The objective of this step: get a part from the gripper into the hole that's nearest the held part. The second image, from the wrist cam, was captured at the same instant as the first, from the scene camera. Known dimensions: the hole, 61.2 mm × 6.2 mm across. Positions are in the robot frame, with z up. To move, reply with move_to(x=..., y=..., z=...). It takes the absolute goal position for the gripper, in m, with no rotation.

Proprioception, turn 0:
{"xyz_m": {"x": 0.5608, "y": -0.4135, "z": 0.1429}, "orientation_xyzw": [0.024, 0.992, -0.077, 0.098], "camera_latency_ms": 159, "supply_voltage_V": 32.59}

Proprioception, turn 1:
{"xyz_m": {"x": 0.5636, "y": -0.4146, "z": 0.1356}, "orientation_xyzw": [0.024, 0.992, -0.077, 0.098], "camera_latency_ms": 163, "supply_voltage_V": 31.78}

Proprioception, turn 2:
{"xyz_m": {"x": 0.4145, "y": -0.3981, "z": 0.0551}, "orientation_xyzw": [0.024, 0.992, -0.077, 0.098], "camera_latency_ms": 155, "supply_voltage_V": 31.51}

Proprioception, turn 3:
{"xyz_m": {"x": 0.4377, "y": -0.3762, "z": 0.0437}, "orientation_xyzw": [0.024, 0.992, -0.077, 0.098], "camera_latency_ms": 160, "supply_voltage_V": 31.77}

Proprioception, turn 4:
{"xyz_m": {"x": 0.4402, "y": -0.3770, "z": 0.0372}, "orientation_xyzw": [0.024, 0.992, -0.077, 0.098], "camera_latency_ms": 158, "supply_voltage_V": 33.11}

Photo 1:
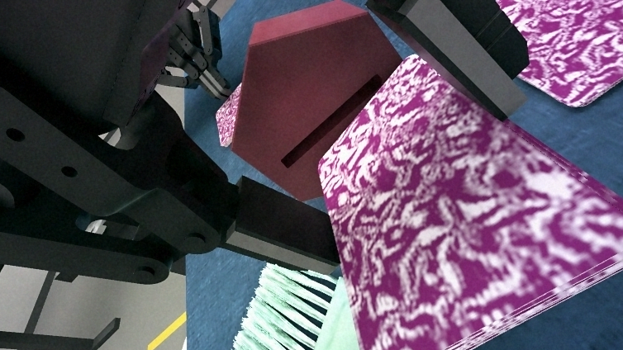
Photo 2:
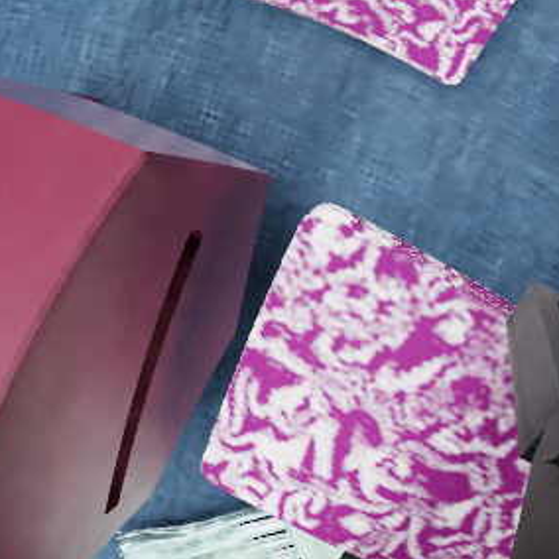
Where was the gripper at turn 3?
{"x": 0.4377, "y": -0.3762, "z": 0.0437}
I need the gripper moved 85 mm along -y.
move_to(x=0.4402, y=-0.4620, z=0.0372)
